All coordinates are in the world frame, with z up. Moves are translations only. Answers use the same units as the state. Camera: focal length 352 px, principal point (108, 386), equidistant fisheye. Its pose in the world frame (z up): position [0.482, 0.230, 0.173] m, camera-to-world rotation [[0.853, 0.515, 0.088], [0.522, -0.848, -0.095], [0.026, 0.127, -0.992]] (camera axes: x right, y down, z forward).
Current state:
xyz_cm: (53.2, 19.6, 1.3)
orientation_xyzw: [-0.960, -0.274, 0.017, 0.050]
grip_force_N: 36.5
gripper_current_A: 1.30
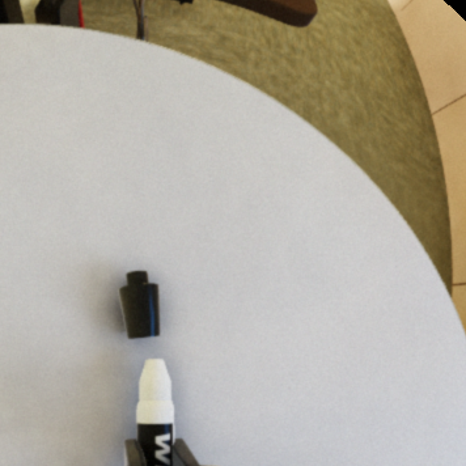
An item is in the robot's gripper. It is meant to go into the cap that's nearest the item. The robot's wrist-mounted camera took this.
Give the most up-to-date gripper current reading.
1.30 A
